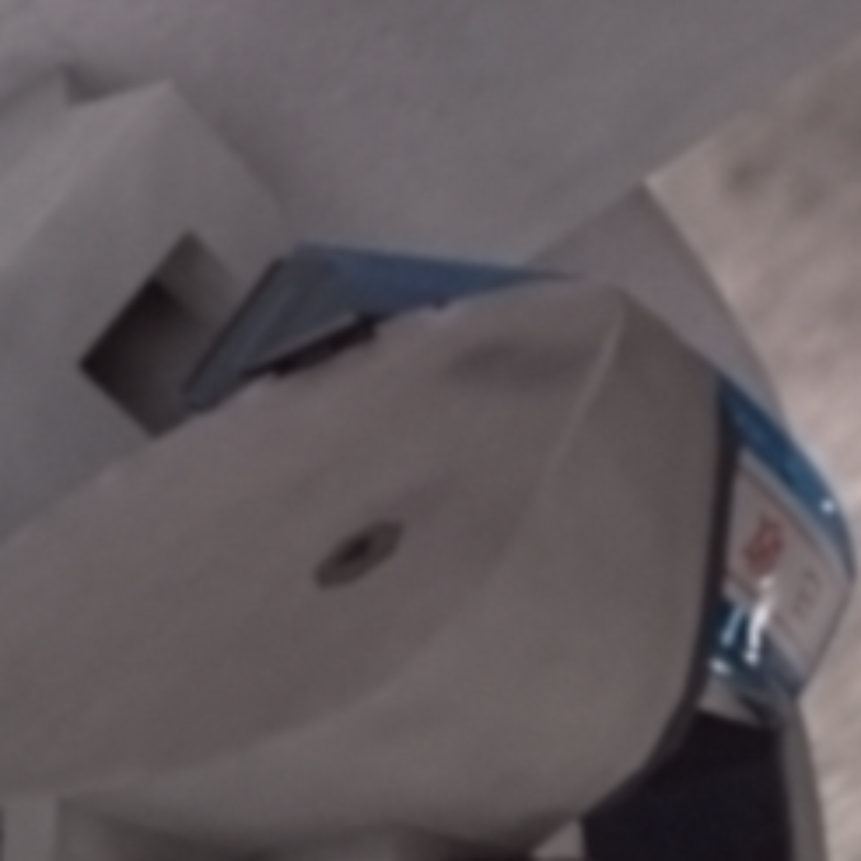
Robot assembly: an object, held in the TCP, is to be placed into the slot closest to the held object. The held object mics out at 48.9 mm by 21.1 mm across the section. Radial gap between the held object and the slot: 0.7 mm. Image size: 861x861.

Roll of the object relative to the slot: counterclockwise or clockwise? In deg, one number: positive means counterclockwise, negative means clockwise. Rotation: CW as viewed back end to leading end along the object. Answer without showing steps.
4
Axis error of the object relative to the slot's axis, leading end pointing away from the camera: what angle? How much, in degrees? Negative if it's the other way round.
4
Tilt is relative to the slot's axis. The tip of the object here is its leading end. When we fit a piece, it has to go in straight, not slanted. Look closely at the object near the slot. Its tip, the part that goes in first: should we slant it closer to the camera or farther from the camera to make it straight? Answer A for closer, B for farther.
A
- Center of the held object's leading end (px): [373, 447]
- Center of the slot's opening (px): [264, 424]
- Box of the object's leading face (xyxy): [174, 255, 536, 610]
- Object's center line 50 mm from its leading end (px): [707, 533]
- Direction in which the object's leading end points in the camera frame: [-0.60, 0.04, 0.80]
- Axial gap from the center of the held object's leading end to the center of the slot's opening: 24.6 mm
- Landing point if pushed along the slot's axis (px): [263, 419]
